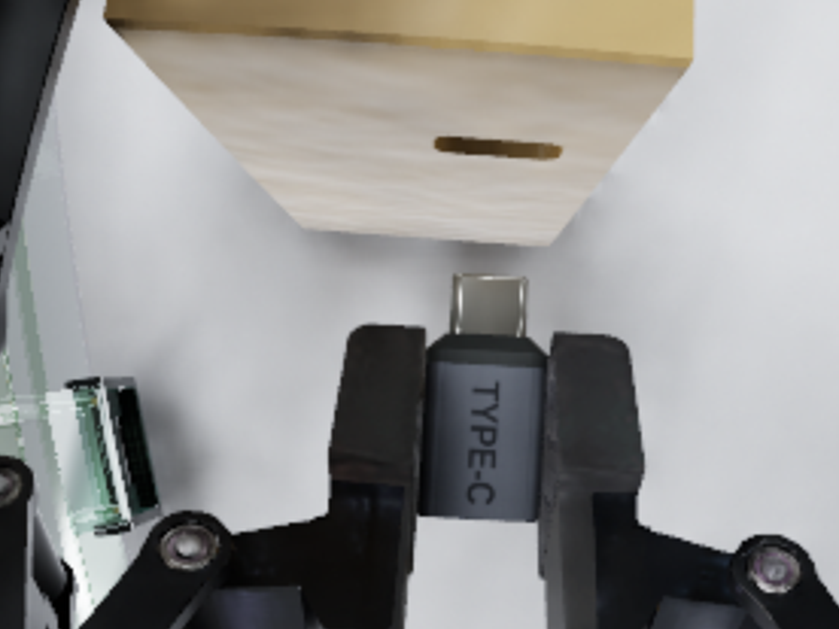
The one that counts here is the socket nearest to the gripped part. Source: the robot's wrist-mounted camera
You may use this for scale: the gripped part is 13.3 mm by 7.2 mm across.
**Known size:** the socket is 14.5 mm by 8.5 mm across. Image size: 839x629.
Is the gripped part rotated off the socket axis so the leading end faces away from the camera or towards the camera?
Away
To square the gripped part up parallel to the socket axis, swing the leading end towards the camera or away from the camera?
Towards
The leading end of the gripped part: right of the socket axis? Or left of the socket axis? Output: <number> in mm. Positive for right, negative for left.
0.1
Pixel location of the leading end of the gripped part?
(490, 276)
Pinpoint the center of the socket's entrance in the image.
(497, 148)
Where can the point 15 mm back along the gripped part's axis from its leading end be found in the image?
(483, 415)
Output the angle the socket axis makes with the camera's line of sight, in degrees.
77 degrees
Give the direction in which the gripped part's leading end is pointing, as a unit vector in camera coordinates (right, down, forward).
[0.05, -0.97, 0.25]
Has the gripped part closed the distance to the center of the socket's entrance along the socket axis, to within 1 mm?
No
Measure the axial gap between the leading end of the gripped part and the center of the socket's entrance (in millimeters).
14.6 mm
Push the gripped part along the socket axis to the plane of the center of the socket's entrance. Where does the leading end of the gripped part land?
(499, 144)
